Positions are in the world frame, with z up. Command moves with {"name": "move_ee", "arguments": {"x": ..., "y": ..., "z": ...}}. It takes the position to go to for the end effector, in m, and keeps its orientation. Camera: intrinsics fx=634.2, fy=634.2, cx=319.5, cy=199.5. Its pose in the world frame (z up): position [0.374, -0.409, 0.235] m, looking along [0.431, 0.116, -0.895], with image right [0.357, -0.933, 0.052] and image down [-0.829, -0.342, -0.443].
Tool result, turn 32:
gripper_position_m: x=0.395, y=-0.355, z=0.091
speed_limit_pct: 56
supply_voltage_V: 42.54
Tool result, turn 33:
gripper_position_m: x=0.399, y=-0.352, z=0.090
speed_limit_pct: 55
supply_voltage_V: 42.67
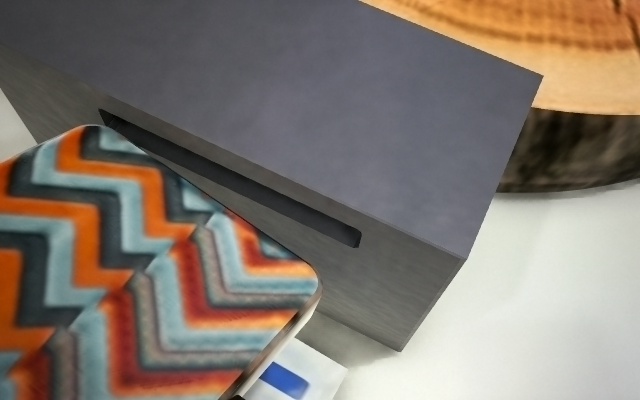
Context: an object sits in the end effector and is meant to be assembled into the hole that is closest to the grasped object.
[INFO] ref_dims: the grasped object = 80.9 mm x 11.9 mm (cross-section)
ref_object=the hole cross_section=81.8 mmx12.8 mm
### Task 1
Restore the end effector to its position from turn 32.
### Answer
{"name": "move_ee", "arguments": {"x": 0.395, "y": -0.355, "z": 0.091}}

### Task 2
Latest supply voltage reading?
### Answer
42.67 V

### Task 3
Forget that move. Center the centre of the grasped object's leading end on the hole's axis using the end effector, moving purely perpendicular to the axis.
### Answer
{"name": "move_ee", "arguments": {"x": 0.399, "y": -0.352, "z": 0.090}}
